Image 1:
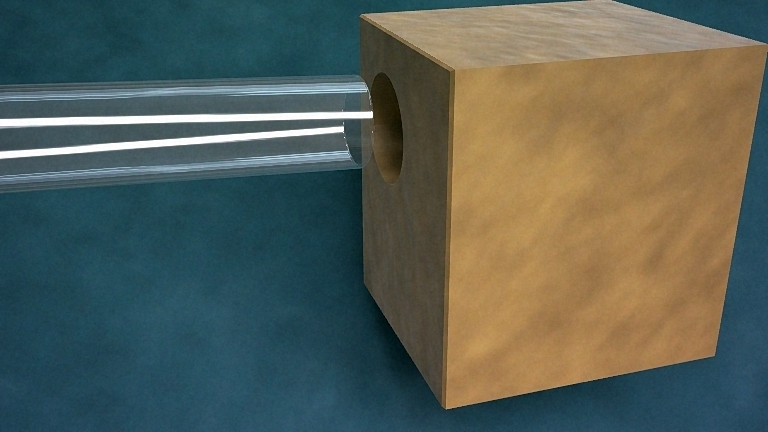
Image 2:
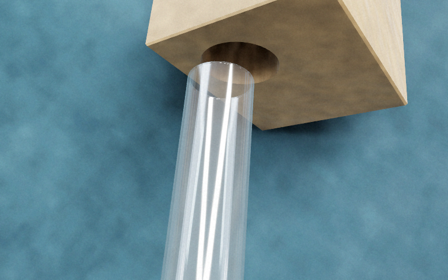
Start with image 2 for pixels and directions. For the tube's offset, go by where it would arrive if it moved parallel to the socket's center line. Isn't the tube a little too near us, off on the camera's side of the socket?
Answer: No
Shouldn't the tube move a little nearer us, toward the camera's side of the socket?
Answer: Yes
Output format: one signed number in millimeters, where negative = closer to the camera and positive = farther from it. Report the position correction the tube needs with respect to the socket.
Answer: -3.6
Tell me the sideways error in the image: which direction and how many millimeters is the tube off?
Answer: Left, 5.1 mm
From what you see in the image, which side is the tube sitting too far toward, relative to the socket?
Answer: The left
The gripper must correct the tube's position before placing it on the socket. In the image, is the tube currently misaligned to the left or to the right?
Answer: To the left
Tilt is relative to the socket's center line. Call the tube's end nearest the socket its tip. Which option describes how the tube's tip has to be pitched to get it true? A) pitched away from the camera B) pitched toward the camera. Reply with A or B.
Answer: B
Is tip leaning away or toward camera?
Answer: away
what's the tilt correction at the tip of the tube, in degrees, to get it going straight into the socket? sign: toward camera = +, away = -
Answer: +5°
